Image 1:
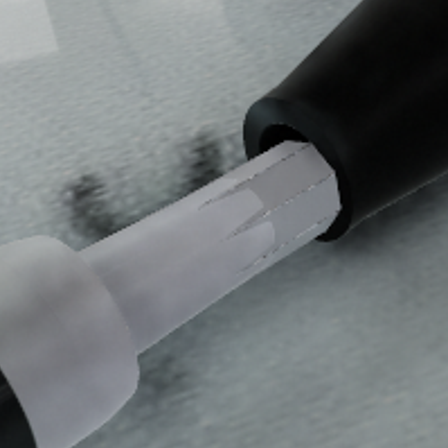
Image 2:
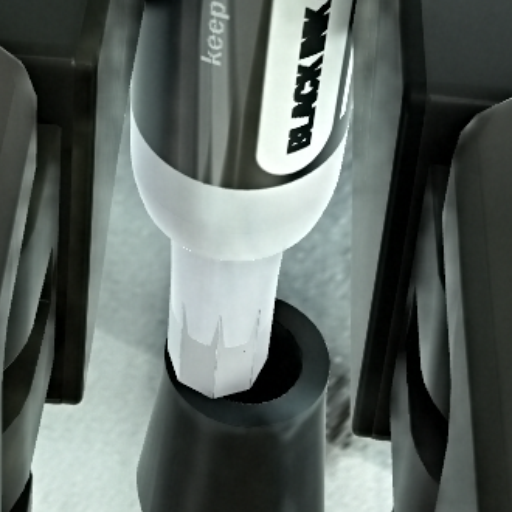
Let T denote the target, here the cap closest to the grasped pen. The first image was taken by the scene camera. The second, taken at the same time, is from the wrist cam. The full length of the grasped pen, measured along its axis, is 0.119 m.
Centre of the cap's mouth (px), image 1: (295, 173)
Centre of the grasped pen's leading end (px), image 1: (306, 186)
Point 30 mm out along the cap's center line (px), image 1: (61, 351)
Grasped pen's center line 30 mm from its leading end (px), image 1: (57, 334)
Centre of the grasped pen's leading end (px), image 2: (217, 352)
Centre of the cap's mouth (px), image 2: (247, 356)
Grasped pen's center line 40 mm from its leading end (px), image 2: (242, 83)
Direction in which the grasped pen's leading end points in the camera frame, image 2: [-0.02, 0.69, 0.72]
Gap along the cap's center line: 1.4 mm
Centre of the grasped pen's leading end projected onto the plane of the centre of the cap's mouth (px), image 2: (216, 361)
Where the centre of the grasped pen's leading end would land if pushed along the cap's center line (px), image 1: (315, 179)
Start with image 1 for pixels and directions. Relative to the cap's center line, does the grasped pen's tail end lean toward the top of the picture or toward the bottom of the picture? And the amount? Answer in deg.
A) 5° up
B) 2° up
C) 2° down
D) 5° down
A
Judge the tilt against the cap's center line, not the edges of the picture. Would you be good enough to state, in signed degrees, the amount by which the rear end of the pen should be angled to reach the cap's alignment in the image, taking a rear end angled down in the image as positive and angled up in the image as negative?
+5°
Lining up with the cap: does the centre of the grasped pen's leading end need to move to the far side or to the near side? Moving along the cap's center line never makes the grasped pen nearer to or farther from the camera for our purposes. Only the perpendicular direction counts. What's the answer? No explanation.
Far side
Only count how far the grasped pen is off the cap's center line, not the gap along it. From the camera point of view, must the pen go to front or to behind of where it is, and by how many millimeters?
To behind, 2.5 mm
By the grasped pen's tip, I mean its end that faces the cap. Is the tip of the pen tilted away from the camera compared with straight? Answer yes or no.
yes
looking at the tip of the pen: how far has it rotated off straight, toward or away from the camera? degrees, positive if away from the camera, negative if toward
+7°
